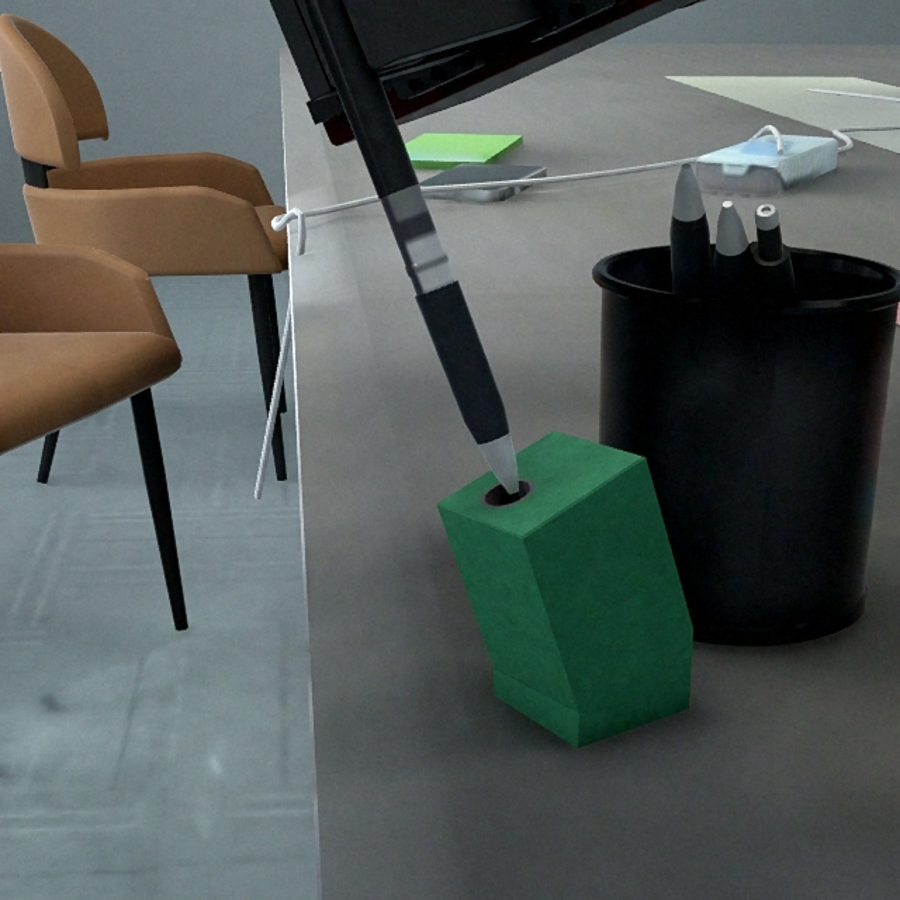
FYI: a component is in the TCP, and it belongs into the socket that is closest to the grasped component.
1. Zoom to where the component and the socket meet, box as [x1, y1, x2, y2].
[400, 320, 650, 570]
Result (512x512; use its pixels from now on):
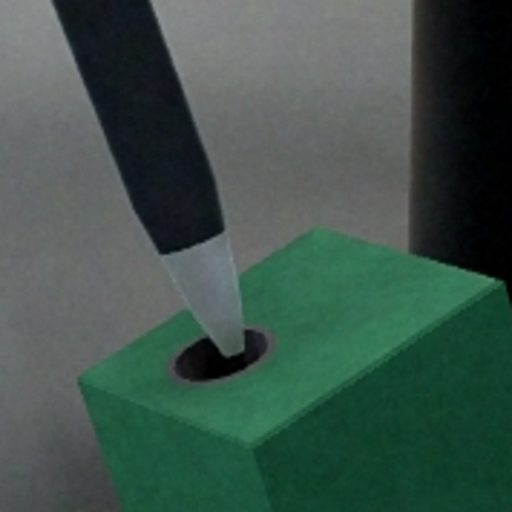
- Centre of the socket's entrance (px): (221, 354)
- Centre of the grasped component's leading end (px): (234, 353)
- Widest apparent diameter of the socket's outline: 99 px
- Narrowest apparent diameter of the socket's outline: 44 px
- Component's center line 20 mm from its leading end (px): (174, 193)
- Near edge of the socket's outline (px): (227, 376)
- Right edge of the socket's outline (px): (268, 339)
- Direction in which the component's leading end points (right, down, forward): [0.36, 0.92, 0.13]
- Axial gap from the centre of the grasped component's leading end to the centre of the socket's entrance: 2.0 mm
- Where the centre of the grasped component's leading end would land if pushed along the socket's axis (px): (239, 367)

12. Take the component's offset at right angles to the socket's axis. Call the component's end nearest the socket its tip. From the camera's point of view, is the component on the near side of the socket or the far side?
The near side.

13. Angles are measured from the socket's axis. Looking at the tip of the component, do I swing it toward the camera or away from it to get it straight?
Away

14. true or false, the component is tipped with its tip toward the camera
true

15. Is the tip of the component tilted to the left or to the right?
The tip is tilted to the right.

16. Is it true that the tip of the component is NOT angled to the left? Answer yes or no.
yes

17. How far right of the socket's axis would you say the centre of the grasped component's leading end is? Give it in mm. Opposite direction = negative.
1.6

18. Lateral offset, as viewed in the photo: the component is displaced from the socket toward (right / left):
Right
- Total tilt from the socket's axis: 17 degrees
